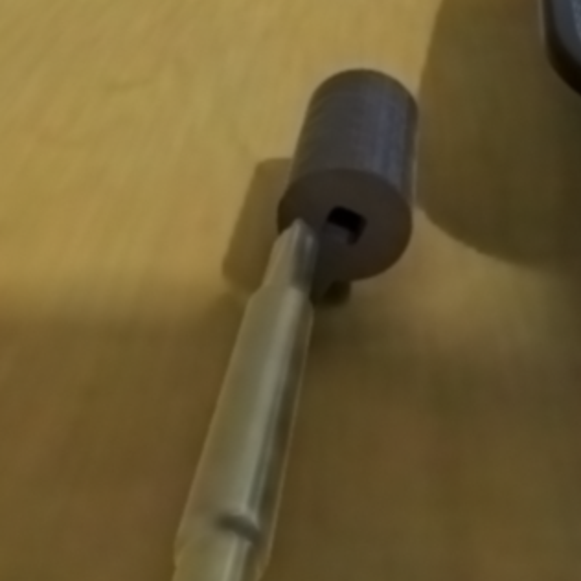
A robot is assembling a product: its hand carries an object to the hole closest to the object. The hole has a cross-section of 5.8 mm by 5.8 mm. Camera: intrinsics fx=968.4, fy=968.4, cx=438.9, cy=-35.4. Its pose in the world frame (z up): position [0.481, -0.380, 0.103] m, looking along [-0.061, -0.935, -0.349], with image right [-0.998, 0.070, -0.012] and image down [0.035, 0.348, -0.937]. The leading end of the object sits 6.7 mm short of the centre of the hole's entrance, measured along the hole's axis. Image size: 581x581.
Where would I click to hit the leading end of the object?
[301, 224]
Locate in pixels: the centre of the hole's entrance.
[344, 226]
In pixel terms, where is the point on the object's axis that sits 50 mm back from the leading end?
[236, 491]
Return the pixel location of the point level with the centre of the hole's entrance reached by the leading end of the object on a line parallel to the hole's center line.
[308, 196]
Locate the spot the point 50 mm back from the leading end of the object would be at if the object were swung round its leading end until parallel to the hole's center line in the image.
[220, 556]
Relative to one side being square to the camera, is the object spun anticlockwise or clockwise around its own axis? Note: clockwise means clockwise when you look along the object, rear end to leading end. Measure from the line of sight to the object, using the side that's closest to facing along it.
clockwise
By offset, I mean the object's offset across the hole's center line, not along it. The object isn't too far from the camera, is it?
No, it isn't.
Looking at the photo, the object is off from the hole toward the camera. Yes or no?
Yes
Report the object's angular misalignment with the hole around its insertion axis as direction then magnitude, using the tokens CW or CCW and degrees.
CW 14.4
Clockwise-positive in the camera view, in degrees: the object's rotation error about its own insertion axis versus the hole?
14.4°
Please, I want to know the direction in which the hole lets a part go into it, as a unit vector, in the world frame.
[-0.08, -1.00, 0.00]
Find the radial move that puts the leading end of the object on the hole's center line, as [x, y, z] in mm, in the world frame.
[-5.0, 0.4, -5.1]
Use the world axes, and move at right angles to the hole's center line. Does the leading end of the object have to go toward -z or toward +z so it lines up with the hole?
-z
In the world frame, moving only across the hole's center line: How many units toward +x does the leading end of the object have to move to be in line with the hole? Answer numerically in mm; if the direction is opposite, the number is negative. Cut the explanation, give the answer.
-5.0
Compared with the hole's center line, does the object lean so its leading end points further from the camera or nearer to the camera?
further
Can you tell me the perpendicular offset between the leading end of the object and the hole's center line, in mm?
7.2 mm
